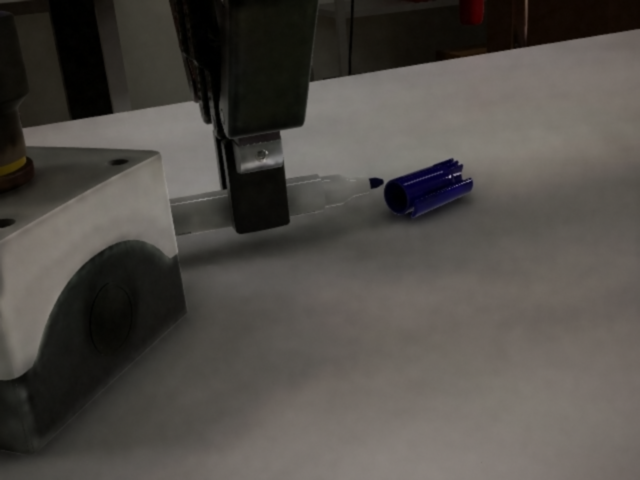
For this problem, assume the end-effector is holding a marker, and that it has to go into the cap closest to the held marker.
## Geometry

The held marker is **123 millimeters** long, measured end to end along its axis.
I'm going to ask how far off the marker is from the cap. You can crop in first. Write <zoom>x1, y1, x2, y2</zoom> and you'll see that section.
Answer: <zoom>310, 110, 450, 250</zoom>
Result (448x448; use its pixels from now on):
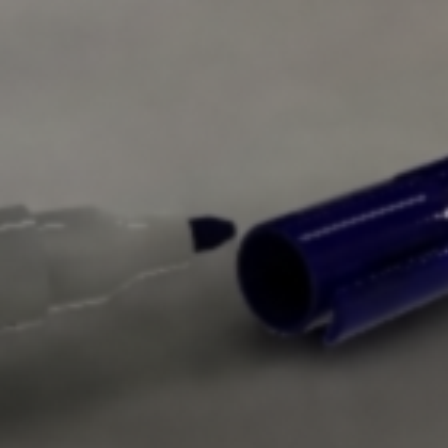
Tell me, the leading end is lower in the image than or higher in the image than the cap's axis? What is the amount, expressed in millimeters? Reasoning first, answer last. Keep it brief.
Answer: Leading end at [236, 228], cap at [275, 279]
Gap along the axis ≈ 6.1 mm
Pushed straight in, it lands at [269, 216]
Its miss has a component of 61.4 px up in the image
Scale that way ≈ 7.59 px/mm
Offset = 61.4 / 7.59 = 8.1 mm
Answer: 8.1 mm higher
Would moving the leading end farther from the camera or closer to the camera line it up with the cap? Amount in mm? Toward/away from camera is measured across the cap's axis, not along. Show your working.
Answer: Leading end at [236, 228], cap at [275, 279]
Gap along the axis ≈ 6.1 mm
Pushed straight in, it lands at [269, 216]
Its miss has a component of 15.9 px closer to the camera
Scale that way ≈ 5.09 px/mm
Offset = 15.9 / 5.09 = 3.1 mm
Answer: 3.1 mm farther
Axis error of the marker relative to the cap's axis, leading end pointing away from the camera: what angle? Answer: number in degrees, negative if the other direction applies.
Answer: -19
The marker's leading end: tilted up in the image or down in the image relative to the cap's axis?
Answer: down
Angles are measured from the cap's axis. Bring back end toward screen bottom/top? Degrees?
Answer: Toward screen bottom, 9°
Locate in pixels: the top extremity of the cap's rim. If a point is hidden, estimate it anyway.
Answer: [258, 232]
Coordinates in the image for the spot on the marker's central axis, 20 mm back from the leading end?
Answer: [92, 253]
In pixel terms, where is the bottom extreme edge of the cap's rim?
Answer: [292, 326]
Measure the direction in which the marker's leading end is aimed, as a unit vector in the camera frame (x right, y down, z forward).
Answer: [0.94, -0.18, 0.28]
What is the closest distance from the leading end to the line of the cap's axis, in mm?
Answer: 8.7
